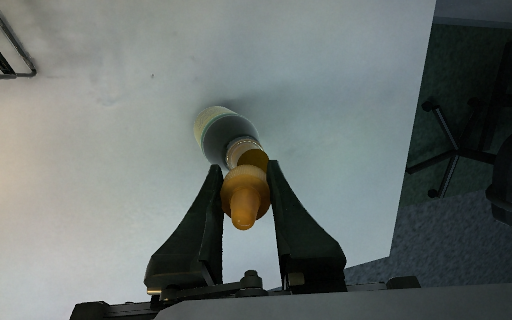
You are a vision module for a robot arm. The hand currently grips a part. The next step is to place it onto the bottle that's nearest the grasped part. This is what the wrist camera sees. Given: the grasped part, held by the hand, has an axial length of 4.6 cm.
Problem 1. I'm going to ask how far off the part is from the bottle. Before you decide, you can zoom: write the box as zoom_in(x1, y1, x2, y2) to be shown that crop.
zoom_in(190, 110, 340, 260)
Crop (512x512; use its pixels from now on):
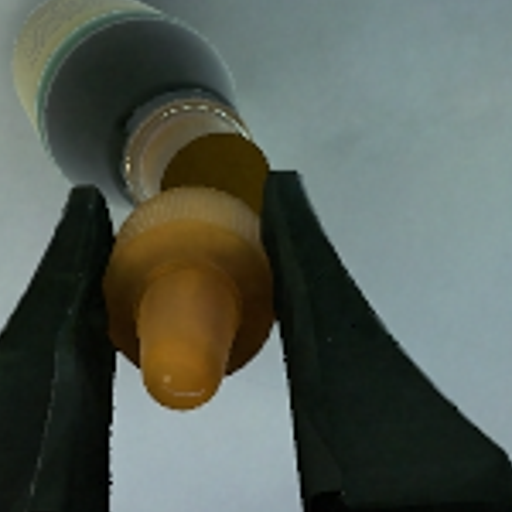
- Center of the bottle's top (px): (217, 190)
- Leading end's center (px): (193, 264)
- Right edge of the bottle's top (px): (273, 183)
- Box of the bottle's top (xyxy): [158, 132, 273, 246]
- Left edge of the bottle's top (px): (158, 196)
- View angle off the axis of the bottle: 26 degrees
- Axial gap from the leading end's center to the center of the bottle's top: 20.1 mm
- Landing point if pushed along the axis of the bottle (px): (165, 226)
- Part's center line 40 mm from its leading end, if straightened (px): (272, 369)
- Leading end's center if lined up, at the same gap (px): (250, 223)

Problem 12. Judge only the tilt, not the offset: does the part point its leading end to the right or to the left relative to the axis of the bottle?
Right

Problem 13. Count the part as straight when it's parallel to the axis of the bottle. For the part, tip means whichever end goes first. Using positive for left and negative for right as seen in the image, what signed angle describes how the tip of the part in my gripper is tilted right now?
-19°

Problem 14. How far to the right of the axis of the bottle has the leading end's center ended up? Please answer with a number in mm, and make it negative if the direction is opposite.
-11.4

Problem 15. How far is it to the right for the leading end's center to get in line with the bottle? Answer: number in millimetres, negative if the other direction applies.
11.4

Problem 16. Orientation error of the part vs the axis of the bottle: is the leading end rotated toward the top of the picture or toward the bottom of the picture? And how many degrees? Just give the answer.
Down, 3 degrees

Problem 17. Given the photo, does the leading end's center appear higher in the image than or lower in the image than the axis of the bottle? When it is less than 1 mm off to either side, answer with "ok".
Lower
